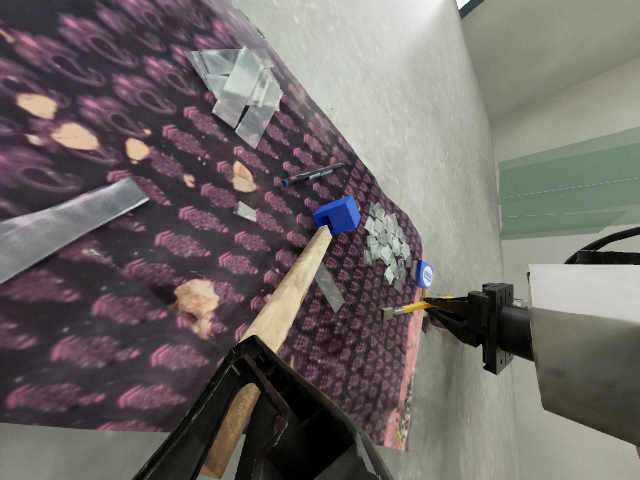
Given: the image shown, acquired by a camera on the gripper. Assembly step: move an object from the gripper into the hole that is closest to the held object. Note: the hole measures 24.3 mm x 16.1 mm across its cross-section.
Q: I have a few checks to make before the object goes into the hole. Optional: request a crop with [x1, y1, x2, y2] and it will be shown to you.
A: [260, 190, 360, 290]
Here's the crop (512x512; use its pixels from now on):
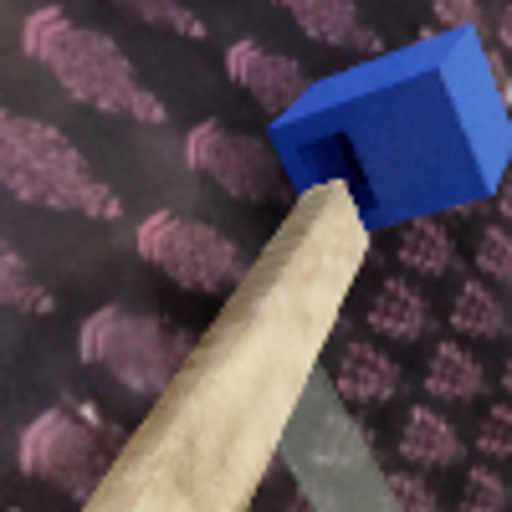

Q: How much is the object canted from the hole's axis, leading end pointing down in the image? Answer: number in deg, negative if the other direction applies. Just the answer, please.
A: 5.0

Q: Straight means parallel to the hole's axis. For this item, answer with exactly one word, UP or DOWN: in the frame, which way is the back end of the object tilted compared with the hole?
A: UP

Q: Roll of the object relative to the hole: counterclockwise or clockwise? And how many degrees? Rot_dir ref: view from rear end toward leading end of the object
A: 1.8 degrees clockwise

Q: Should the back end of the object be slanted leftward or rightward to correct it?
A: It should be slanted leftward.

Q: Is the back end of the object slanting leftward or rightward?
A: It slants rightward.

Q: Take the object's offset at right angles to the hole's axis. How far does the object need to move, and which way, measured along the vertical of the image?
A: 3 mm toward the top

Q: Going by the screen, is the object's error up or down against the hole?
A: The error is down on the screen.

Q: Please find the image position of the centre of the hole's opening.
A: (337, 177)

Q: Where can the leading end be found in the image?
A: (337, 217)

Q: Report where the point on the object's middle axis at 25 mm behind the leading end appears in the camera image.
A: (316, 254)

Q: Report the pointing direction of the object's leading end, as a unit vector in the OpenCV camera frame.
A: [0.23, -0.39, 0.89]

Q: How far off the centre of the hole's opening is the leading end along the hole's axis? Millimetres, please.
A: Unclear at this size: probably 6 to 33 mm. A closer look would settle it.

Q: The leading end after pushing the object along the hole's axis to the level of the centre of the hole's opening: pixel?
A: (357, 189)
